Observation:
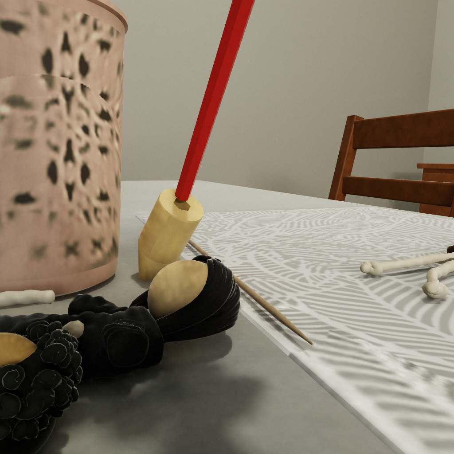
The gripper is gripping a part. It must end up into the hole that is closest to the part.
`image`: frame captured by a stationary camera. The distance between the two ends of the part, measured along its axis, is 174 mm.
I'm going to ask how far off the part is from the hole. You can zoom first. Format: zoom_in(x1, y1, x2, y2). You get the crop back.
zoom_in(140, 130, 240, 230)
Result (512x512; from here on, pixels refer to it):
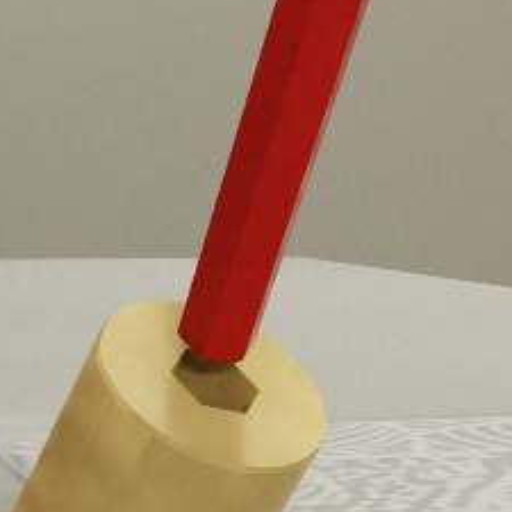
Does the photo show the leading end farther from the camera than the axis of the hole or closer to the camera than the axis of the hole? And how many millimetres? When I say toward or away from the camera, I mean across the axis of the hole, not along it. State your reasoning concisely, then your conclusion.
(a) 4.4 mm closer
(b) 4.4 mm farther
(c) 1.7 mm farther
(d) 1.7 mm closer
Leading end at (214, 341), hole at (215, 381)
Gap along the axis ≈ 2.7 mm
Pushed straight in, it lands at (203, 363)
Its miss has a component of 10.3 px farther from the camera
Scale that way ≈ 6.16 px/mm
Offset = 10.3 / 6.16 = 1.7 mm
Final answer: c
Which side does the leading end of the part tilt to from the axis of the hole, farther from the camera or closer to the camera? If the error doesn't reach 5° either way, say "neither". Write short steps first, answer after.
If it were straight, the part would be seen about 57° from end-on
It's seen about 50° from end-on
Its tail end leans 57 - 50 = 7° closer to the camera, so its leading end points farther from the camera
Final answer: Farther
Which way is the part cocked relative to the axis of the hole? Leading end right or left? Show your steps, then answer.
Leading end at (214, 341)
30 mm back along its center line: (300, 69)
If it were straight, that would be at (357, 72)
The difference has a component of 50.5 px left
At about 12.39 px/mm, that's 50.5 / 12.39 = 4.1 mm
Its tail end leans asin(4.1 / 30) = 8° that way, so its leading end points right
Final answer: Right
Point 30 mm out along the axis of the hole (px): (357, 117)
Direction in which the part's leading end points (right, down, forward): [-0.31, 0.68, 0.66]
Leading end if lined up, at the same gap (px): (227, 359)
